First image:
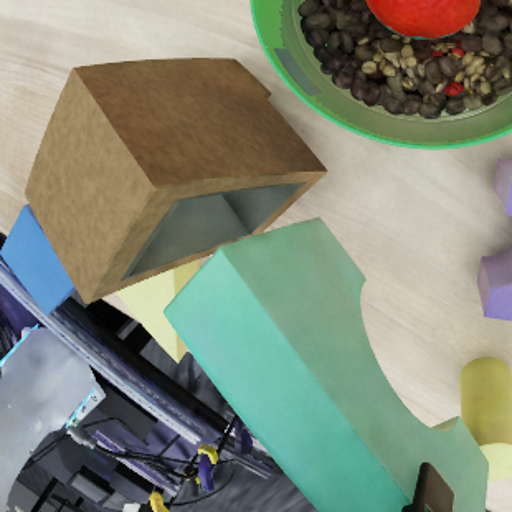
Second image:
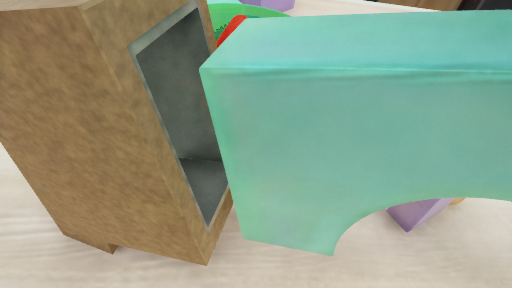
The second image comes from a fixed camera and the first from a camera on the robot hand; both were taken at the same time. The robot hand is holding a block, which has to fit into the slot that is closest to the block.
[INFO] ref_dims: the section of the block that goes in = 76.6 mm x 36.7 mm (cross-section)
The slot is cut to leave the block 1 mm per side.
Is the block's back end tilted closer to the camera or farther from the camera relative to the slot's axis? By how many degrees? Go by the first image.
1 deg farther
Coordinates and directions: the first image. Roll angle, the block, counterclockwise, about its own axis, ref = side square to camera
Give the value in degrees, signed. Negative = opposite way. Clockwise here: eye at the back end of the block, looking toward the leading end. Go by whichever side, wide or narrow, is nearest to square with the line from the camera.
+33
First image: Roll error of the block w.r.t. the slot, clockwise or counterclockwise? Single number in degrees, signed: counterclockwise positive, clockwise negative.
-2
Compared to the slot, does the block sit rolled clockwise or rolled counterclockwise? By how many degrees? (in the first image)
2 deg clockwise
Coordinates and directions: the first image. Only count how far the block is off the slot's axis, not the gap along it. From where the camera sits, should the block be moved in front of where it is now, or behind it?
in front
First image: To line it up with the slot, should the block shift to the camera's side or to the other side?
the camera's side
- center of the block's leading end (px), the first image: [249, 255]
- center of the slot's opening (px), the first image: [225, 221]
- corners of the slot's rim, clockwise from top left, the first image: [180, 201], [303, 183], [250, 234], [128, 276]
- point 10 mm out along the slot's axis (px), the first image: [239, 241]
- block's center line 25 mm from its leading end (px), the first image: [287, 305]
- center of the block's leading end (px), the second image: [242, 138]
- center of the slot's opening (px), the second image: [203, 128]
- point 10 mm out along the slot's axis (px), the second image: [227, 129]
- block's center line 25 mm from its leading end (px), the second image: [309, 145]
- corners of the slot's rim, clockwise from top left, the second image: [135, 55], [197, 5], [237, 164], [207, 227]
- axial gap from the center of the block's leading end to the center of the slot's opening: 16.4 mm
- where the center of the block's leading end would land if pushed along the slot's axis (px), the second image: [202, 135]
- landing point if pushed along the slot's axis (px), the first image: [226, 223]
